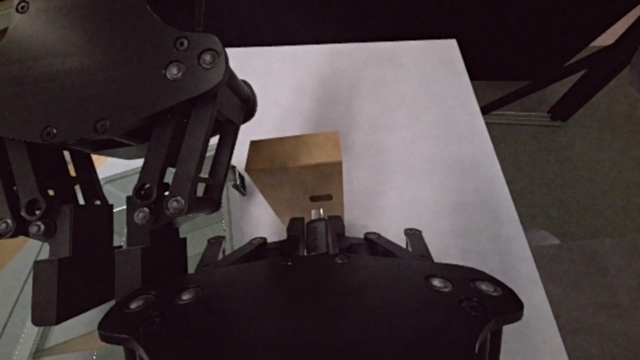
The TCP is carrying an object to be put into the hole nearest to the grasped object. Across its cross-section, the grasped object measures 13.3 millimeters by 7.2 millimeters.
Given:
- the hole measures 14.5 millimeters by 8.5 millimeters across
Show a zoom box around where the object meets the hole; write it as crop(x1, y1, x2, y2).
crop(280, 180, 380, 280)
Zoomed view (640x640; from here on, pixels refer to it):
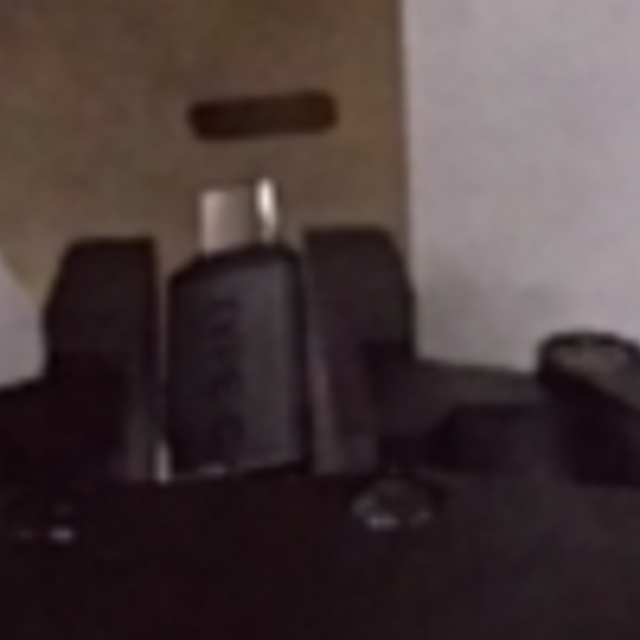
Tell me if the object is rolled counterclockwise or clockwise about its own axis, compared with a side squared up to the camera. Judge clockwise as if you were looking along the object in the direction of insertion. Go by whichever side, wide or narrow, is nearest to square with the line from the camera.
counterclockwise
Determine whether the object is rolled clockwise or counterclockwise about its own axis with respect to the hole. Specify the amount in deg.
19° counterclockwise
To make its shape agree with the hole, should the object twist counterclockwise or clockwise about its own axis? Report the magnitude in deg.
19° clockwise
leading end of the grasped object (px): (237, 188)
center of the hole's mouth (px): (262, 117)
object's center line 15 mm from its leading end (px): (243, 346)
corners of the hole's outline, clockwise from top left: (181, 103), (335, 88), (340, 131), (195, 145)
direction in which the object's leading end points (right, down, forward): [-0.04, -0.83, 0.56]
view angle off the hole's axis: 61°
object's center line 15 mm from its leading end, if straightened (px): (243, 346)
